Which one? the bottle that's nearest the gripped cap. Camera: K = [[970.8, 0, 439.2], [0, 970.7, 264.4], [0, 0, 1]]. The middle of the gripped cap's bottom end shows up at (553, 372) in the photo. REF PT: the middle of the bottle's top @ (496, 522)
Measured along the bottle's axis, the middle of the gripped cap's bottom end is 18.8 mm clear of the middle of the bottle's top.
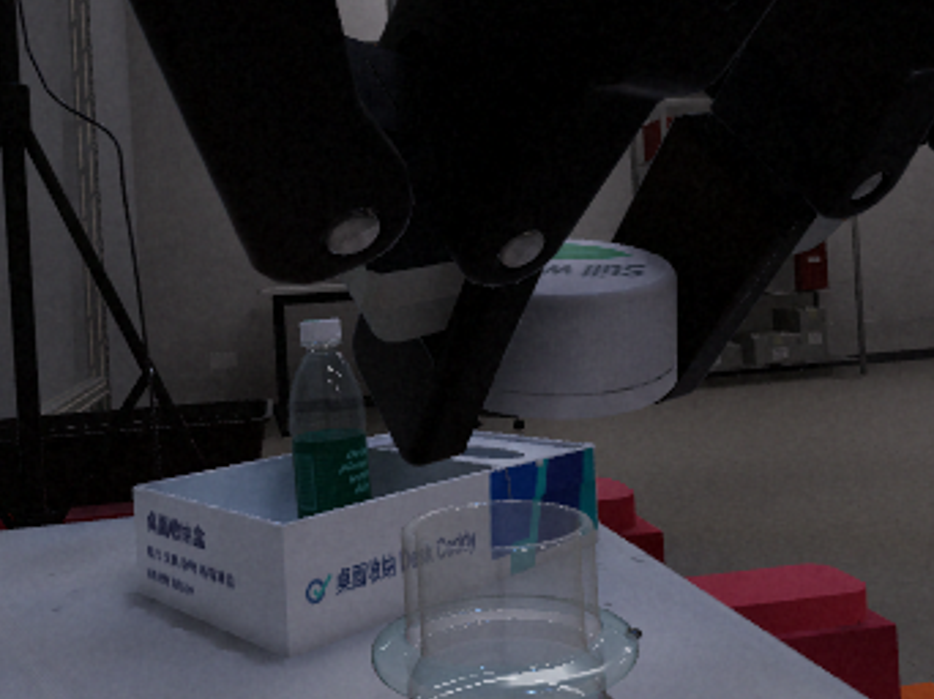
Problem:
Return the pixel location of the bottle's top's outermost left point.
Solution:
(400, 526)

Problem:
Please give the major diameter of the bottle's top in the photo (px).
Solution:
194

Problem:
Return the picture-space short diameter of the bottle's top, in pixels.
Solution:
51

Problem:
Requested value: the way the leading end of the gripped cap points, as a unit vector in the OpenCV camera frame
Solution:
[0.02, 0.97, 0.25]

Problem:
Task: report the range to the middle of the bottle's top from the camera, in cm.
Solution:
13.3 cm

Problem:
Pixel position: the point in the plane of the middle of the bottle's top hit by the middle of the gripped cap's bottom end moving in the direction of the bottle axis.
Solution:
(561, 509)

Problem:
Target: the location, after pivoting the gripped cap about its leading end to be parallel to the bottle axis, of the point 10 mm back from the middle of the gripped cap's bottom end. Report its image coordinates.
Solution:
(549, 299)

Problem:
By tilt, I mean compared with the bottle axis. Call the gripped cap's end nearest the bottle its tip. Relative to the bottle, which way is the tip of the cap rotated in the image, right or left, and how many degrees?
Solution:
Left, 3.2 degrees

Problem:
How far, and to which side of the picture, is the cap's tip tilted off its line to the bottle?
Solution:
3.2° to the left

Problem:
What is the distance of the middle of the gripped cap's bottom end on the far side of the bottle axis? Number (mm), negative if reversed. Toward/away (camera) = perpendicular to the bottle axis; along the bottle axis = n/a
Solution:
6

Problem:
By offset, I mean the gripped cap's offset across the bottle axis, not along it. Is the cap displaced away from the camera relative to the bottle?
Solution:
Yes

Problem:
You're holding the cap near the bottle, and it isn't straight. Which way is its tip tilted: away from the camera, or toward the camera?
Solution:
away

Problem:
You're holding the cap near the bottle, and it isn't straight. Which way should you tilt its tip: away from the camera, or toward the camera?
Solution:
toward

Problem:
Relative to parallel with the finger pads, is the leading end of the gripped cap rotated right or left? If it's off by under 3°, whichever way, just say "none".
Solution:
none

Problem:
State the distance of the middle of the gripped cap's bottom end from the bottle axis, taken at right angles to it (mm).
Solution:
10
